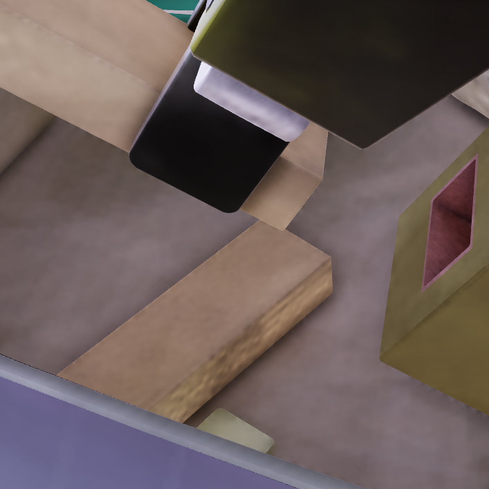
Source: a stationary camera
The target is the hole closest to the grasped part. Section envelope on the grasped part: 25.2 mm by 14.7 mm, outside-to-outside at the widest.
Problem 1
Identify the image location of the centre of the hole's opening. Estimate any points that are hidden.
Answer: (450, 221)

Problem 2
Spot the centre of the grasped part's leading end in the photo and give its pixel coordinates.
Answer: (308, 167)

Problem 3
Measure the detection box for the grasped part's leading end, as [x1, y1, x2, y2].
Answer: [283, 105, 332, 232]

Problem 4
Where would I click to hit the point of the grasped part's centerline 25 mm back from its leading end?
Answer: (191, 103)

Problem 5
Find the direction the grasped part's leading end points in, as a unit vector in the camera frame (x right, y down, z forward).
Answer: [0.84, 0.43, 0.34]

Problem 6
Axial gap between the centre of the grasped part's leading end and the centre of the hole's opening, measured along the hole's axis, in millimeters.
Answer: 31.7 mm

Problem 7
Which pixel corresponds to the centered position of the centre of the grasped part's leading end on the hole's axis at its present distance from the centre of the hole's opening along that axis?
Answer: (318, 145)

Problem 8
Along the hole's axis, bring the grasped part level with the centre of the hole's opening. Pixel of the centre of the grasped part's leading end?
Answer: (441, 242)

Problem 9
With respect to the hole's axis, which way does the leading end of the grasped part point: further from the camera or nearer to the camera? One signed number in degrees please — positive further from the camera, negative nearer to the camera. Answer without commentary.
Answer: 0

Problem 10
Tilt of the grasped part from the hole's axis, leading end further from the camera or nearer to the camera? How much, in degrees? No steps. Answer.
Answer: 0 degrees

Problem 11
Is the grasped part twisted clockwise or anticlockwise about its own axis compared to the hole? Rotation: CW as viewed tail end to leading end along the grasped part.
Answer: anticlockwise

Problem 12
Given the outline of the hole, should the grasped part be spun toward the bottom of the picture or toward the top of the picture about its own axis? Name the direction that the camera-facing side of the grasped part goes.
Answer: down

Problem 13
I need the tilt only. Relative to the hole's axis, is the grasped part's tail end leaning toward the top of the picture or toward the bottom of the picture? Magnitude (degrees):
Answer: 1 degree down

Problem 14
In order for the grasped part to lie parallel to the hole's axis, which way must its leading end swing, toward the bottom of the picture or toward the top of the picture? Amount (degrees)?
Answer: 1 degree down

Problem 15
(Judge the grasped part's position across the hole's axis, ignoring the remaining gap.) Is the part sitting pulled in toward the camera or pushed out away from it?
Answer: Pulled in toward the camera, 1.7 mm.

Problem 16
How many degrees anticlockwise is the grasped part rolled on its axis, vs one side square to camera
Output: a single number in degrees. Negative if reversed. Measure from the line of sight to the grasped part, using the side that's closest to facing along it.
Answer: -33

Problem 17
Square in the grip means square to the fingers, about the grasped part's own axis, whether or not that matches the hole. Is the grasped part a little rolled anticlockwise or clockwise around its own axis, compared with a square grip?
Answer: anticlockwise
